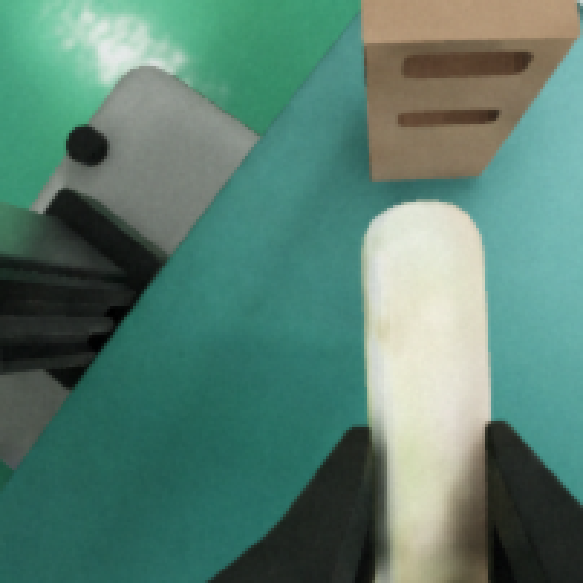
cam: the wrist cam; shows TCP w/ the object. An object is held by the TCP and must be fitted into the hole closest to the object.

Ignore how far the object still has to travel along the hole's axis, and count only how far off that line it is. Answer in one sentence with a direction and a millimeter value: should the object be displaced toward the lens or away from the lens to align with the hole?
It should be displaced 3.4 mm toward the lens.

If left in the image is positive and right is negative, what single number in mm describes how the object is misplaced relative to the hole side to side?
+8.0 mm

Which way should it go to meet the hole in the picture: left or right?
Right
